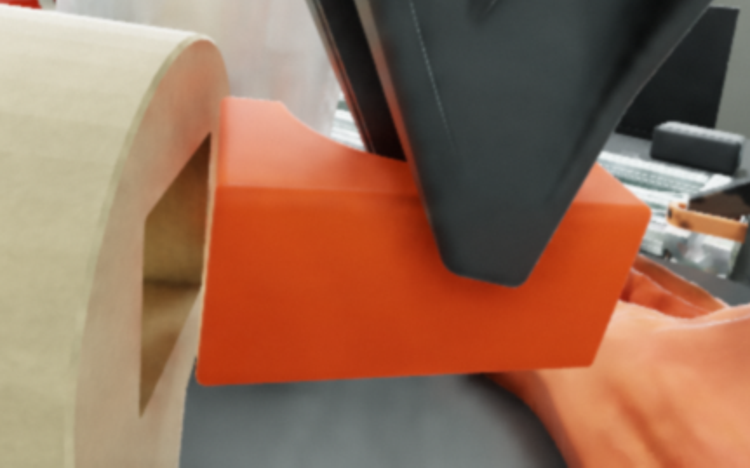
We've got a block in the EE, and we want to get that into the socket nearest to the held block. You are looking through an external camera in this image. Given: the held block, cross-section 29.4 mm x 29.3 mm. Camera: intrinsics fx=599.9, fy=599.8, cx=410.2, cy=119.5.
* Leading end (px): [208, 228]
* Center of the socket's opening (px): [179, 260]
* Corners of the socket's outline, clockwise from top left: [211, 129], [201, 286], [138, 423], [144, 219]
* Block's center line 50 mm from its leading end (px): [524, 238]
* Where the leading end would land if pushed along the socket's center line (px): [173, 224]
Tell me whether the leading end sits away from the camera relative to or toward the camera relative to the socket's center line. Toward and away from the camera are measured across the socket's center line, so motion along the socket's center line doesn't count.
Toward
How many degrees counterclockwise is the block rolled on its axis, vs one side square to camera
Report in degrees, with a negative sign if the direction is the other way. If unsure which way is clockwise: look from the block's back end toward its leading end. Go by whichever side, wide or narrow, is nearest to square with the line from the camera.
+33
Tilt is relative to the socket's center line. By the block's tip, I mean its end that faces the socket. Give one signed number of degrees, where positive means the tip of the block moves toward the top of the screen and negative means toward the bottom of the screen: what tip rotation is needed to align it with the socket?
5
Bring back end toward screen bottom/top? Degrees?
Toward screen bottom, 5°
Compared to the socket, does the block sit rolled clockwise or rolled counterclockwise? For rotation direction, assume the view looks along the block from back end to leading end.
Counterclockwise
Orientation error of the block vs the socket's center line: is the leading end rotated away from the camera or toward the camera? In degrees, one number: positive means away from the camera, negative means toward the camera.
-12
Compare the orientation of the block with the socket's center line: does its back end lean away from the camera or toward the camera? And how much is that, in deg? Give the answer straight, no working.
Away, 12 deg
